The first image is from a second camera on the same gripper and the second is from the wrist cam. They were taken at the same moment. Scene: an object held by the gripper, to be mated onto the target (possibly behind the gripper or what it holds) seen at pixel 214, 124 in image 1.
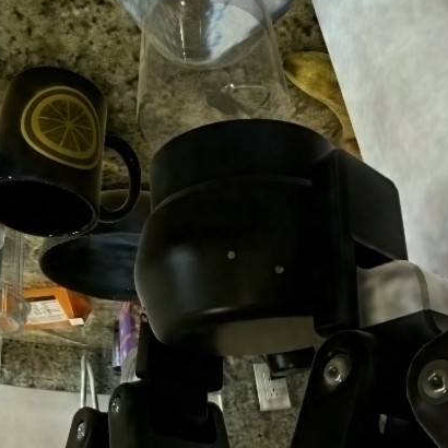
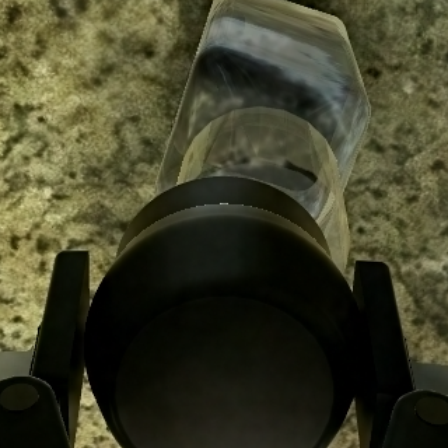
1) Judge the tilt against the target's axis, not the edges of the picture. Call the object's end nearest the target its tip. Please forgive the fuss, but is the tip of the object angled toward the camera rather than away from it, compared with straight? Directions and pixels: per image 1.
Yes
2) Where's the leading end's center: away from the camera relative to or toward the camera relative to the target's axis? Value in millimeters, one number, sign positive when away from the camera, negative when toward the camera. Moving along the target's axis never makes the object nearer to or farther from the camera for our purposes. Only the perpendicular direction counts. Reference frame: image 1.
-3.8
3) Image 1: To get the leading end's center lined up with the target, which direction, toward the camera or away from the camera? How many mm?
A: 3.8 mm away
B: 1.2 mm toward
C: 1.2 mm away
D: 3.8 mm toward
A
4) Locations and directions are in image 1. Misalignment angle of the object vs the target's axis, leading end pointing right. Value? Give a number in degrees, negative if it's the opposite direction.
2
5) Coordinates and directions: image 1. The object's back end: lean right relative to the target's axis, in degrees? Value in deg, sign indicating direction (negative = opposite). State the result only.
-2
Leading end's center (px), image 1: [244, 174]
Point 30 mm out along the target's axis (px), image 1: [224, 217]
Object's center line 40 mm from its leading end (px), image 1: [260, 329]
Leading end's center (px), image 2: [223, 277]
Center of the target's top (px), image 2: [257, 246]
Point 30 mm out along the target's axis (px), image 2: [254, 310]
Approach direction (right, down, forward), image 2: [0.06, -0.26, 0.96]
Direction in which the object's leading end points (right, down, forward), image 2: [0.00, -0.27, 0.96]
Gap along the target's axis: 20.4 mm
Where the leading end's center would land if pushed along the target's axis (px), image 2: [227, 236]
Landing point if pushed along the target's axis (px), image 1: [235, 113]
